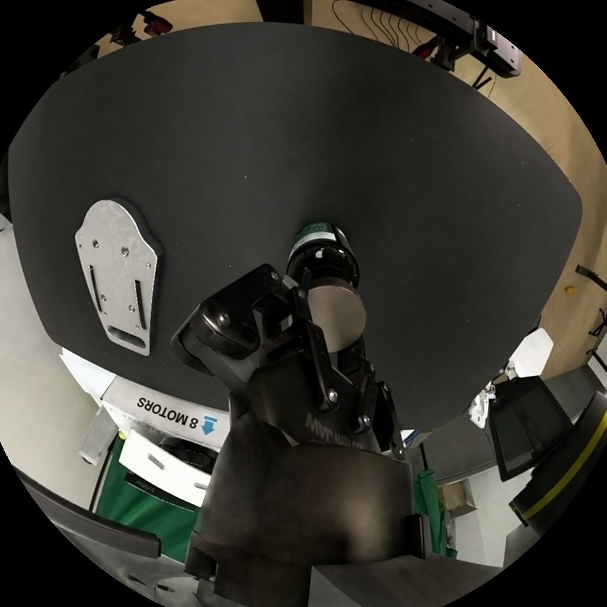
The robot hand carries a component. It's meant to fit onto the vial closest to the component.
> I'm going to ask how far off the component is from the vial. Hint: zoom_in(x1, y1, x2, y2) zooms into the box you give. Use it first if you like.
zoom_in(260, 240, 380, 360)
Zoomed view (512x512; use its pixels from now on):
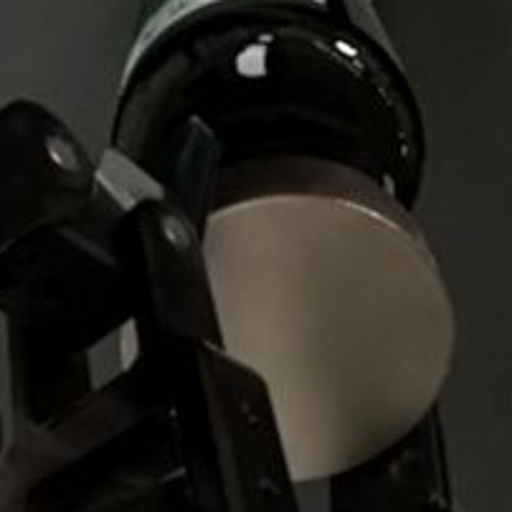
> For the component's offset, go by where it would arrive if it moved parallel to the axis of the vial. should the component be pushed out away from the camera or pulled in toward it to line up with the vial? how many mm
pulled in toward the camera, 11.1 mm
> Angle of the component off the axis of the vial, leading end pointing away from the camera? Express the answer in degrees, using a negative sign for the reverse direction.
5
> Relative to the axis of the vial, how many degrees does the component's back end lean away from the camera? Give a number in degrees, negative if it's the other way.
-5
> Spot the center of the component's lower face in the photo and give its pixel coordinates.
(281, 299)
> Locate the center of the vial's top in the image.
(275, 229)
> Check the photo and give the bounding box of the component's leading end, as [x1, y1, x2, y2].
[127, 154, 431, 423]
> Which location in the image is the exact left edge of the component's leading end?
(129, 313)
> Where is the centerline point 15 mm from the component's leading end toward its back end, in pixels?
(286, 342)
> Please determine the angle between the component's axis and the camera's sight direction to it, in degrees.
29°
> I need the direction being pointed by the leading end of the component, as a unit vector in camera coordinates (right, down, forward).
[0.03, -0.45, 0.89]
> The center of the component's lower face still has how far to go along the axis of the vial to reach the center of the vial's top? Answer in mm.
5.3 mm
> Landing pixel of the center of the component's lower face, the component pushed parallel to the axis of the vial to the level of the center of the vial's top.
(280, 282)
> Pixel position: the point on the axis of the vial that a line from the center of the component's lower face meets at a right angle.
(276, 245)
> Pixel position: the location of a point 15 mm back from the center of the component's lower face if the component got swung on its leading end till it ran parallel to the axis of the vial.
(285, 350)
